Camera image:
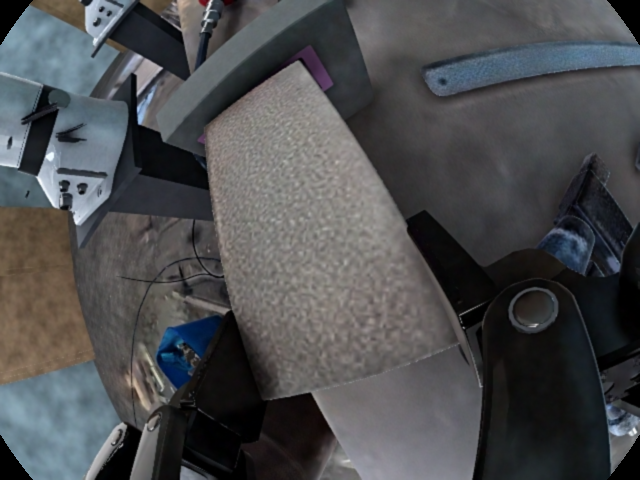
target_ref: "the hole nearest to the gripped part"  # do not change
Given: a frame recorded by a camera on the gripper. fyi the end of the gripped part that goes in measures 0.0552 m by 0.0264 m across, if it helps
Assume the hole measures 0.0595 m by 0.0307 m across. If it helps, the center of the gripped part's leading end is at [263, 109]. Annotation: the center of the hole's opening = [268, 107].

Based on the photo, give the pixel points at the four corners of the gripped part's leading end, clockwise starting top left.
[203, 127], [299, 58], [324, 96], [237, 153]

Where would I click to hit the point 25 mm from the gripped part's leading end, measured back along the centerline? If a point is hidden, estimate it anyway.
[274, 142]

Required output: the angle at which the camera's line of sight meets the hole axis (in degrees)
49°

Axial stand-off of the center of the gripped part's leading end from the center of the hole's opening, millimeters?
8.9 mm

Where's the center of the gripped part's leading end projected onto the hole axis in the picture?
[275, 117]

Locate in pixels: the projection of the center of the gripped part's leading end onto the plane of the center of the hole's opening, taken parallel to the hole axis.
[256, 98]

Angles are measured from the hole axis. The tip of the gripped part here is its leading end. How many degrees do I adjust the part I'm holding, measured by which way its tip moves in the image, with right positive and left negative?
-9°

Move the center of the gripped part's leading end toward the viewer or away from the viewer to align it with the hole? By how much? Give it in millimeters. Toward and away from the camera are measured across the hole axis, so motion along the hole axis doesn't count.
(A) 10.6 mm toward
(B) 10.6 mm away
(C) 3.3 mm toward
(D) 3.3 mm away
B

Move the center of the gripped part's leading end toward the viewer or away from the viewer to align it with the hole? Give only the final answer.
away

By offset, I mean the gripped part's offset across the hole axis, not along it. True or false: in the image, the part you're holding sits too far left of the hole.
True

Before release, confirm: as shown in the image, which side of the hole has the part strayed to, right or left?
Left

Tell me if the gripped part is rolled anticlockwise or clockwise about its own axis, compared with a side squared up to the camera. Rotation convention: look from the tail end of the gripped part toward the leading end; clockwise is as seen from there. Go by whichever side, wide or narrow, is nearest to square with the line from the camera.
anticlockwise

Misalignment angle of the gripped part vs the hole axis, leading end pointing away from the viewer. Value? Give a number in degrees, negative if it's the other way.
14
